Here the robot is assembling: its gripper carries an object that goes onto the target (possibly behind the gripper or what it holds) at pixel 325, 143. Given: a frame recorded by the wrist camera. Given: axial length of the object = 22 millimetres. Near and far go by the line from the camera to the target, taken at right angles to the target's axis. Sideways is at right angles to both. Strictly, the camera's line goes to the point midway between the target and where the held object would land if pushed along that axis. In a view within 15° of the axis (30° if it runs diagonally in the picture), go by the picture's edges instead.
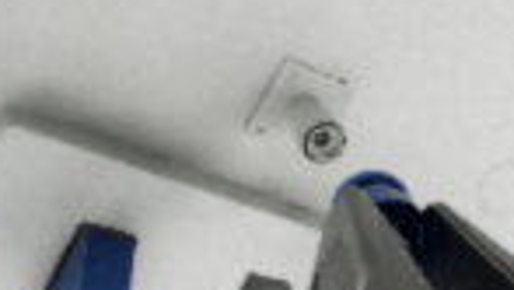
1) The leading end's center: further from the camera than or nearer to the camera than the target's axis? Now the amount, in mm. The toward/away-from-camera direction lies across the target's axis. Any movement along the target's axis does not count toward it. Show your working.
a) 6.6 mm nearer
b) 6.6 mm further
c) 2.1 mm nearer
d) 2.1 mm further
Leading end at (370, 207), target at (325, 143)
Gap along the axis ≈ 15.6 mm
Pushed straight on, it lands at (342, 168)
Its miss has a component of 29.6 px further from the camera
Scale that way ≈ 4.49 px/mm
Offset = 29.6 / 4.49 = 6.6 mm
So: b
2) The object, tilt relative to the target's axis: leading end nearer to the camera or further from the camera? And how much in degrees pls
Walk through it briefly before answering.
If it were straight, the object would be seen about 36° from end-on
It's seen about 23° from end-on
Its tail end leans 36 - 23 = 13° nearer to the camera, so its leading end points further from the camera
So: 13 degrees further
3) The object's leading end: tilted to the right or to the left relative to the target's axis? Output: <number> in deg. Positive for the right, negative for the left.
1
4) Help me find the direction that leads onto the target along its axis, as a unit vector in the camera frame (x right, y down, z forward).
[-0.37, -0.38, 0.85]
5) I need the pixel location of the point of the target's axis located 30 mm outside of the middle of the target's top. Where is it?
(382, 224)
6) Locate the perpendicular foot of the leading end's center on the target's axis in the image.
(352, 182)
